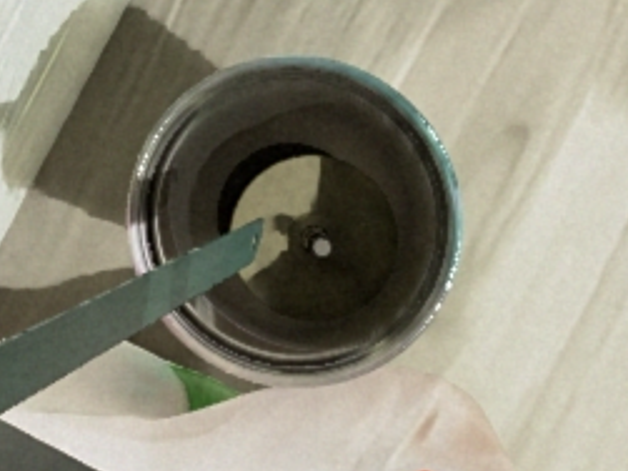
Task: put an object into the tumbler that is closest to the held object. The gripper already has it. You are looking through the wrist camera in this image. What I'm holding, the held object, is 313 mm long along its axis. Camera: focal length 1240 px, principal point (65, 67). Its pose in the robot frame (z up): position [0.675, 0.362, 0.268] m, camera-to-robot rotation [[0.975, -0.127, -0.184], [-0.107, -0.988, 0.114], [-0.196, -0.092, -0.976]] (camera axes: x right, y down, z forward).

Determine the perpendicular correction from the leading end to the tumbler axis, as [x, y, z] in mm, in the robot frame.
[8.6, 3.4, 0.0]
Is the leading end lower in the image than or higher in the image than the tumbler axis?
lower
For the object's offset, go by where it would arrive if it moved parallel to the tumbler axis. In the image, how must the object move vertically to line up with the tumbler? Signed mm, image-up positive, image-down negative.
+4.3 mm
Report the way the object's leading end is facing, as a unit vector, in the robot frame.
[0.21, 0.07, -0.98]
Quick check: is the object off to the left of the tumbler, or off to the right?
It's off to the left.
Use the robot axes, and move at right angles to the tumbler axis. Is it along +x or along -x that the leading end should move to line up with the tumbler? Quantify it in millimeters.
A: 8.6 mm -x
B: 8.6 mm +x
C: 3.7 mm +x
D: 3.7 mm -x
B
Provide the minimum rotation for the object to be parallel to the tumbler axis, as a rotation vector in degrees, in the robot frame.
[-4, 12, 0]
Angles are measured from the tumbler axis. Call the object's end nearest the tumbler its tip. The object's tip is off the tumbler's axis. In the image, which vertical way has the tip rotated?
Up
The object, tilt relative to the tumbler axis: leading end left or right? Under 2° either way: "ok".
right
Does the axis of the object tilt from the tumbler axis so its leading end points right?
yes
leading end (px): (260, 235)
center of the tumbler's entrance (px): (290, 219)
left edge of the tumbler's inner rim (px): (134, 218)
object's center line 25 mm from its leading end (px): (237, 247)
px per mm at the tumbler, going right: 3.6
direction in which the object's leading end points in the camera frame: [0.39, 0.00, 0.92]
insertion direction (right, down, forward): [0.20, 0.09, 0.98]
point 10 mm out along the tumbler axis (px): (290, 220)
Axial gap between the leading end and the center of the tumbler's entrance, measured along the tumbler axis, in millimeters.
Hard to tell from nearly end-on: about 0 to 27 mm. A side view would help.
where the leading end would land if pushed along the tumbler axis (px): (261, 234)
